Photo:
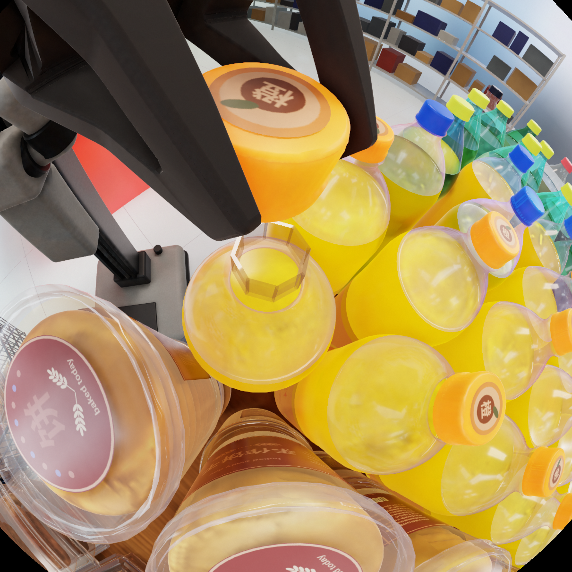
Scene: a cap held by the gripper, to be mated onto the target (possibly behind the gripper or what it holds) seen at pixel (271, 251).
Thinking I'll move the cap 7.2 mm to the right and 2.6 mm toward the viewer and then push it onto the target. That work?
Not yet. Tilt the cap's top 6.6° to the left and 4.6° away from the viewer, pivoting on its lower end. Then make that move, and slide it straight on.

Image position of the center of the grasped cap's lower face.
(255, 158)

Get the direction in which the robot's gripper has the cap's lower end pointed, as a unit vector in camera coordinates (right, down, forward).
[-0.24, 0.31, 0.92]

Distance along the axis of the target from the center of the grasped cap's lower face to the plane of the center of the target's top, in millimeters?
35.8 mm

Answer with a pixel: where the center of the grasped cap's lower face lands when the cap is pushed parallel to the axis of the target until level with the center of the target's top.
(250, 242)
